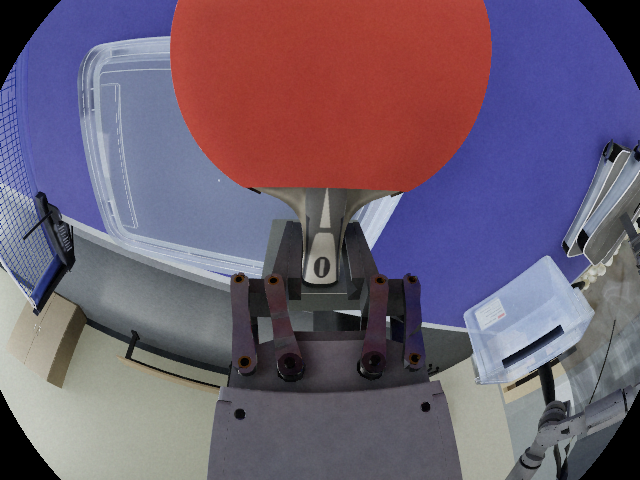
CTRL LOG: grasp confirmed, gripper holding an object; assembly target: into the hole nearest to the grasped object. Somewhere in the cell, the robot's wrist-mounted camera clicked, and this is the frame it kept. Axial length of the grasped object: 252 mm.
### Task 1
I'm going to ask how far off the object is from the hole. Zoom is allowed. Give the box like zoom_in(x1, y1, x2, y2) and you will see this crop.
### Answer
zoom_in(220, 100, 420, 300)
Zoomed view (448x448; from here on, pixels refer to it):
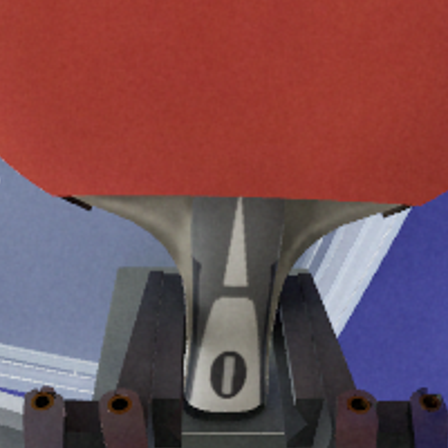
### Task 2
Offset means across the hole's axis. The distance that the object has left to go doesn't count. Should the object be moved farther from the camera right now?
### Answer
No
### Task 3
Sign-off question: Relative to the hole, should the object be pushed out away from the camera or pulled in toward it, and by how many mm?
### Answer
In toward the camera, 3 mm
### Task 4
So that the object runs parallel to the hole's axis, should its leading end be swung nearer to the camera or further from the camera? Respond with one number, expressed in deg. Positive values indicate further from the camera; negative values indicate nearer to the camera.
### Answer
-7
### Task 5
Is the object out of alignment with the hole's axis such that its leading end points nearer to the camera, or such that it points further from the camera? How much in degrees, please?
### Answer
further, 7°
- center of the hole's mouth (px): (223, 396)
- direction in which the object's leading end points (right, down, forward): [-0.04, 0.64, 0.77]
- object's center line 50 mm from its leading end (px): (230, 306)
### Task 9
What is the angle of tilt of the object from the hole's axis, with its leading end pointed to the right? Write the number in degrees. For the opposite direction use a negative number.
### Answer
-1
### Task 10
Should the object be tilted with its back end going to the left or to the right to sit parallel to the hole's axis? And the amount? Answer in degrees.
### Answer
left, 1°
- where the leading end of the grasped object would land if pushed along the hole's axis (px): (224, 390)
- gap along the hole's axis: 2 mm
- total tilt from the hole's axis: 8°
